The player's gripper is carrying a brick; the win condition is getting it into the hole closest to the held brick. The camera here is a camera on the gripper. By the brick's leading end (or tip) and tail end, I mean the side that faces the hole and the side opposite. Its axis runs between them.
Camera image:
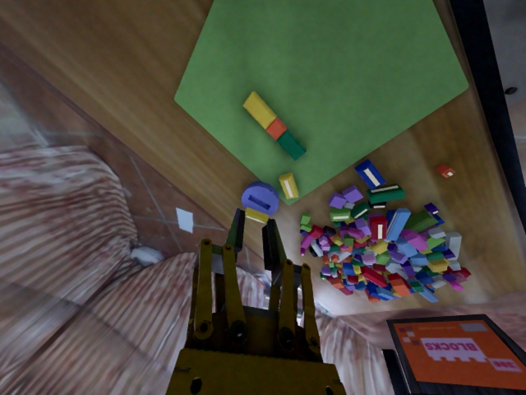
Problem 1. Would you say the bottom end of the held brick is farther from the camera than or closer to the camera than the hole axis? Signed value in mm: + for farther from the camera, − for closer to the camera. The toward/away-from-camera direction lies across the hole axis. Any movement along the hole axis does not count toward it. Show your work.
Leading end at (256, 212), hole at (259, 202)
Gap along the axis ≈ 15.6 mm
Pushed straight in, it lands at (259, 205)
Its miss has a component of 2.8 px farther from the camera
Scale that way ≈ 0.54 px/mm
Offset = 2.8 / 0.54 = 5.2 mm
Answer: 5.2
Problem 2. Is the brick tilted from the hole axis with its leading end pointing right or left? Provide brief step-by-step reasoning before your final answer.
Leading end at (256, 212)
10 mm back along its center line: (255, 218)
If it were straight, that would be at (255, 217)
The difference has a component of 1.2 px right
At about 0.76 px/mm, that's 1.2 / 0.76 = 1.6 mm
Its tail end leans asin(1.6 / 10) = 9° that way, so its leading end points left
Answer: left
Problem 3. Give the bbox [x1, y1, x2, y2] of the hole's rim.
[247, 194, 271, 210]
